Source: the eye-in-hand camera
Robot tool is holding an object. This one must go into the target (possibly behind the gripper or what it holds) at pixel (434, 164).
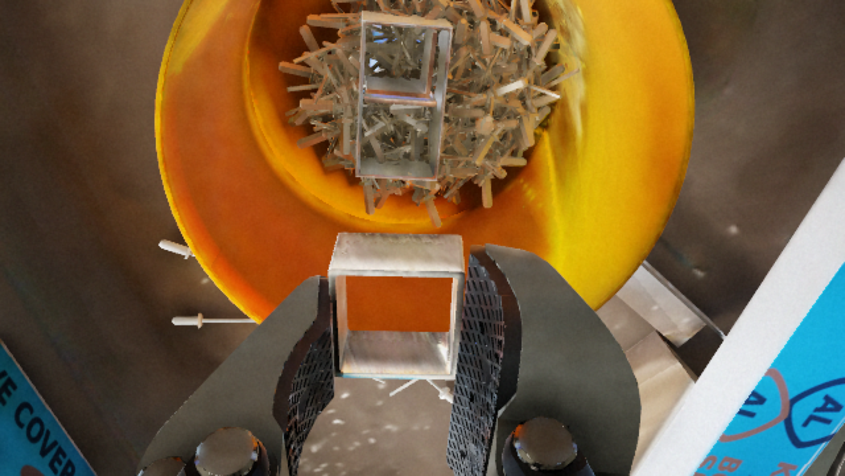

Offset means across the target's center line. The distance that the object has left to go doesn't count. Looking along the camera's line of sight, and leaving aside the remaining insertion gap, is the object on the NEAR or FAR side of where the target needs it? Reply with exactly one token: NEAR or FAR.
FAR
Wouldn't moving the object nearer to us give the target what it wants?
Yes
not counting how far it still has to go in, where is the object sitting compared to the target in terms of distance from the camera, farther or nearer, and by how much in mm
farther, 19.4 mm
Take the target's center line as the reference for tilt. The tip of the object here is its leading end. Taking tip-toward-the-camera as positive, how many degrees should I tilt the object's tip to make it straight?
-2 degrees
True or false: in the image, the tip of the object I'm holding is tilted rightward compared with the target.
True
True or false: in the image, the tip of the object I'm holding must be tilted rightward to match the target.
False
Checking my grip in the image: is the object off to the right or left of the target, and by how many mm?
Left, 12.6 mm
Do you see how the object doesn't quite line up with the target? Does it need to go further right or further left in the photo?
It needs to go further right.
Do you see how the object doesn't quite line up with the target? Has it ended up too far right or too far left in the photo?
It's ended up too far left.
